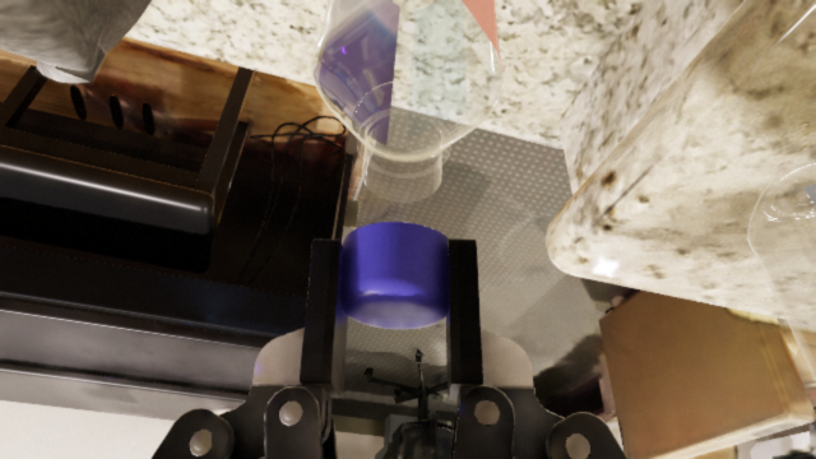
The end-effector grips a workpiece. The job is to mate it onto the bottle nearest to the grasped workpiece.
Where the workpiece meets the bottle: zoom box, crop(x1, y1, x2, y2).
crop(240, 50, 550, 360)
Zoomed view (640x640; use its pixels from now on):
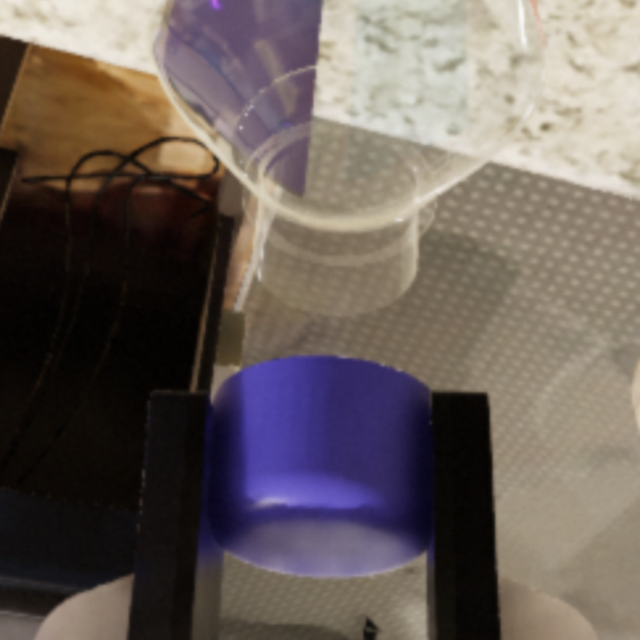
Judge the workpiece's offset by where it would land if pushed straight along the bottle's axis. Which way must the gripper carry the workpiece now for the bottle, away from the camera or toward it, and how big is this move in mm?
Away from the camera, 2 mm.
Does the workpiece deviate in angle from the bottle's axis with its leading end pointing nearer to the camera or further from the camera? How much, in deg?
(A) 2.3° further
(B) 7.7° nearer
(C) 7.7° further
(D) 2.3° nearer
B
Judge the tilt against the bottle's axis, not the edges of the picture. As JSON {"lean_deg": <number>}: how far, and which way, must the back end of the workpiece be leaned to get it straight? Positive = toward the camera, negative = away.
{"lean_deg": 7.7}
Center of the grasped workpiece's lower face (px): [327, 409]
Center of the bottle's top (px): [334, 264]
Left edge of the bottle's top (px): [251, 259]
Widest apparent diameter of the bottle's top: 165 px
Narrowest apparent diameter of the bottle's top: 111 px
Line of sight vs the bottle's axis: 48.1°
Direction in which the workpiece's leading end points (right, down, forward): [0.04, -0.88, 0.48]
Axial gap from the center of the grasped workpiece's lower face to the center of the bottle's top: 28 mm
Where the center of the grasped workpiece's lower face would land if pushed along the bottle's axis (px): [336, 255]
